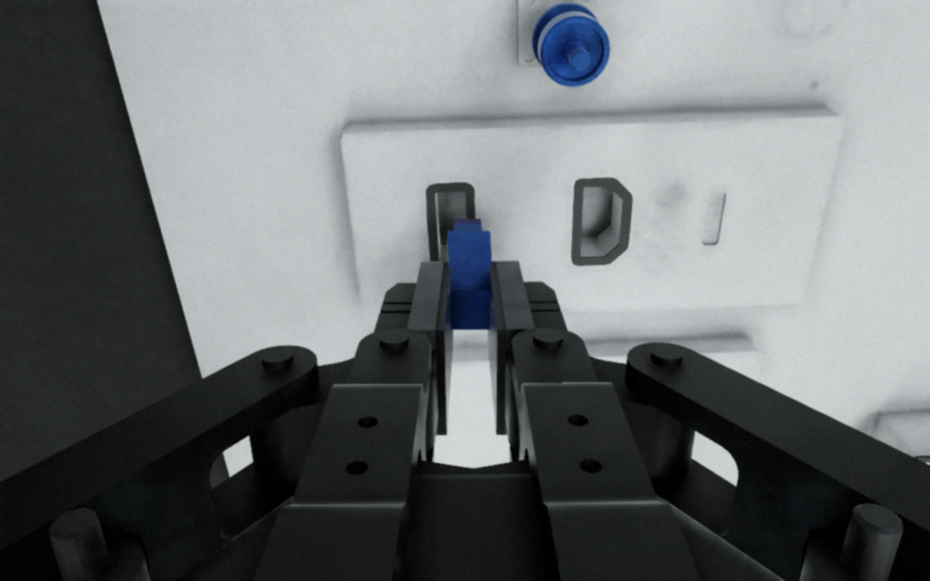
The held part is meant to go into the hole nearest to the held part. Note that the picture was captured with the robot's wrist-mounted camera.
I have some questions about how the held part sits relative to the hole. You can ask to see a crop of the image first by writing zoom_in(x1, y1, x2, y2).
zoom_in(350, 160, 520, 330)
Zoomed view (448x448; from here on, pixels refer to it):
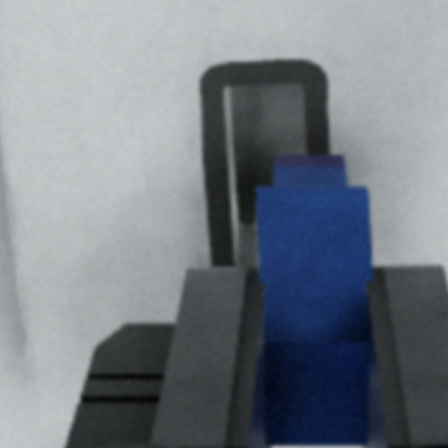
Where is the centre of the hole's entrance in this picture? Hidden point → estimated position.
[268, 181]
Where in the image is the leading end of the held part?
[308, 242]
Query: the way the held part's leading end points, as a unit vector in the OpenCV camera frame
[-0.02, -0.50, 0.87]
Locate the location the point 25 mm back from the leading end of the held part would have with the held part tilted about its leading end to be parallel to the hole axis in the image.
[312, 380]
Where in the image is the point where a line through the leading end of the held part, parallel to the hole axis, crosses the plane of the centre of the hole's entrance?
[308, 216]
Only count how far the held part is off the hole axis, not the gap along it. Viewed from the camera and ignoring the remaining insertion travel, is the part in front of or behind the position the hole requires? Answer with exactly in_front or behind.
behind
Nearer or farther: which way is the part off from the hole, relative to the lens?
Farther
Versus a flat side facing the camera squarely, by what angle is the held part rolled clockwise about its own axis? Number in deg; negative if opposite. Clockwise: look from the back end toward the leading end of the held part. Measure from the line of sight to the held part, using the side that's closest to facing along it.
3
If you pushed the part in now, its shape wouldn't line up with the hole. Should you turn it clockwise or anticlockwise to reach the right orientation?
Turn it anticlockwise.
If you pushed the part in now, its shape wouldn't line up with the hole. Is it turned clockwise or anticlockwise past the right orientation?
It's turned clockwise past it.
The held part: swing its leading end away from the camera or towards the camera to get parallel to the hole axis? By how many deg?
0 deg
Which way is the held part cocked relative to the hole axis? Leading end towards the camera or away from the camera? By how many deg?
0 deg
